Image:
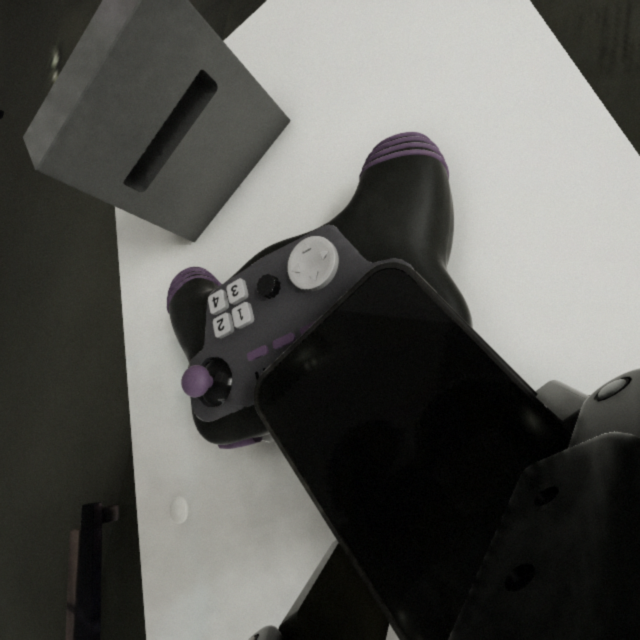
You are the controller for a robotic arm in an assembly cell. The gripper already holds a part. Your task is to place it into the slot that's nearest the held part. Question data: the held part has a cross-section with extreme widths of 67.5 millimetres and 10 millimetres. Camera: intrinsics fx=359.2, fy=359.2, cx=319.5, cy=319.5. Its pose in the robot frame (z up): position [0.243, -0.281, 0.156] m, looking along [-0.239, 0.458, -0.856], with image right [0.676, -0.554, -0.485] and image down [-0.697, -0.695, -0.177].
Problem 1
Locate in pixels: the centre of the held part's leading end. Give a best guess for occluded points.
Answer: [317, 325]

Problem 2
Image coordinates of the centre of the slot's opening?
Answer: [170, 135]

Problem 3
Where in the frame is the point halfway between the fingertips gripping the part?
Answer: [460, 492]

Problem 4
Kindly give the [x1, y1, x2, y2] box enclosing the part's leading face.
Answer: [251, 258, 386, 381]

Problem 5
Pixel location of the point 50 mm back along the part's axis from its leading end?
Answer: [422, 458]

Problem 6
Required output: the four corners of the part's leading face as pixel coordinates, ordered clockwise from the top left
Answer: [251, 381], [378, 258], [386, 266], [266, 380]

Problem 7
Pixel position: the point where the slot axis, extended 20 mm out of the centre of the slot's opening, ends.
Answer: [185, 154]

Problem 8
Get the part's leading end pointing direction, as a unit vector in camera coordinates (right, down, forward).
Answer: [-0.58, -0.73, 0.36]

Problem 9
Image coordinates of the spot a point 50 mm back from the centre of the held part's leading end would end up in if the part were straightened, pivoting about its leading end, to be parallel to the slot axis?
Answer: [422, 458]

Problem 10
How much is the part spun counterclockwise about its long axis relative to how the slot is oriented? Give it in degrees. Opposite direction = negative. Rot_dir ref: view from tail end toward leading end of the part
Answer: -1

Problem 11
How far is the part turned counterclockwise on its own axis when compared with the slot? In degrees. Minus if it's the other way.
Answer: -1

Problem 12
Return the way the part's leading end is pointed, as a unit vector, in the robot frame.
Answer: [0.03, 0.99, 0.10]

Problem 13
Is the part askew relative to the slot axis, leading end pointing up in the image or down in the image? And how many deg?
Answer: up, 6°

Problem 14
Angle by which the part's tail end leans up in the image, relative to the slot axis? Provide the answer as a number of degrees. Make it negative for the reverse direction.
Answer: -6

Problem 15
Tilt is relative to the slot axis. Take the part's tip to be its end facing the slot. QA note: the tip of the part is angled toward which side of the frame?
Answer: Left

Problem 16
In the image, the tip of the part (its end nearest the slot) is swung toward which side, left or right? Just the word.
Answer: left

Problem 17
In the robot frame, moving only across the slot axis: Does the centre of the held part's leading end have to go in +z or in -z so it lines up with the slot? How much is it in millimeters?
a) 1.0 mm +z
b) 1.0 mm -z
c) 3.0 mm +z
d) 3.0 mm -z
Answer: d

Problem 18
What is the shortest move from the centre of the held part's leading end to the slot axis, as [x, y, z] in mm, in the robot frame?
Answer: [-0.3, 0.0, -3.0]

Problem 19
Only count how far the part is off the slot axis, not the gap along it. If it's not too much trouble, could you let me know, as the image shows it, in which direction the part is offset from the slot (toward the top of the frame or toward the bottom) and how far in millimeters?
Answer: Toward the top of the frame, 2.6 mm

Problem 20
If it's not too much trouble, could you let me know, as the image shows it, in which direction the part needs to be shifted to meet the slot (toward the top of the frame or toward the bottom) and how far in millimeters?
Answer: Toward the bottom of the frame, 2.6 mm

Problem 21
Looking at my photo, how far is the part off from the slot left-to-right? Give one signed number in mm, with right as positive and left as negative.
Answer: -1.6 mm

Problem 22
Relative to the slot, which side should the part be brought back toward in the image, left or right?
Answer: Right
